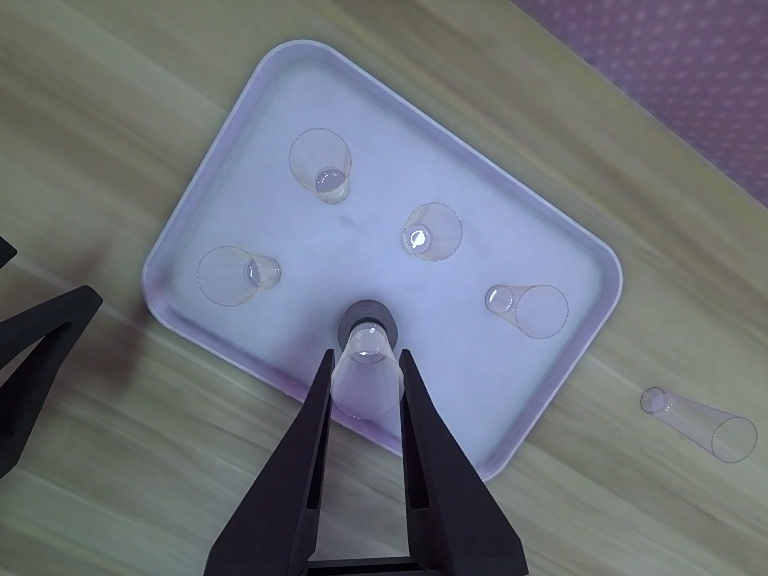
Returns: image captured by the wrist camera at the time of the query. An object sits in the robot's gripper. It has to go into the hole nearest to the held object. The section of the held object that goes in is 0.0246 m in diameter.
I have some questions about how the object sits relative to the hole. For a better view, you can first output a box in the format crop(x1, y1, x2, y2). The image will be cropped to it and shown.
crop(300, 300, 410, 410)
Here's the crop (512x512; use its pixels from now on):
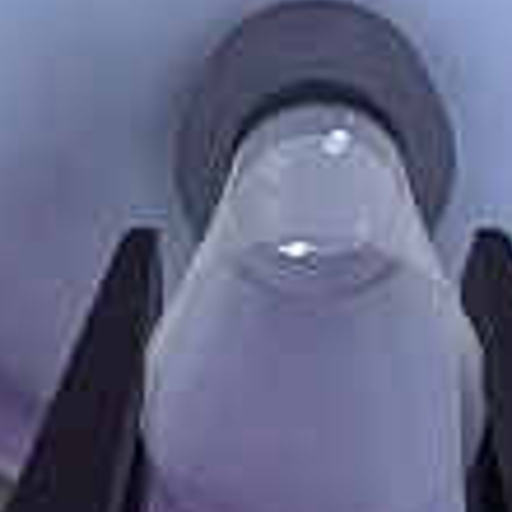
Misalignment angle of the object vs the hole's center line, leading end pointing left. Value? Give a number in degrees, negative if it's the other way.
-1
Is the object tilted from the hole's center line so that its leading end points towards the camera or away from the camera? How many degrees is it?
Towards, 5°
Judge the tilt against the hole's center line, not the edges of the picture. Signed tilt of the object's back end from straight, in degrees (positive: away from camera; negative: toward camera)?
+5°
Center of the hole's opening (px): (316, 164)
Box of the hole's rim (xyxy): [228, 78, 404, 249]
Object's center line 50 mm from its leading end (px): (312, 375)
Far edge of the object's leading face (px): (320, 265)
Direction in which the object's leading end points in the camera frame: [-0.04, -0.19, 0.98]
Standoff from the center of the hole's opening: 11 mm
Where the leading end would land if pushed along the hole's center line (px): (318, 162)
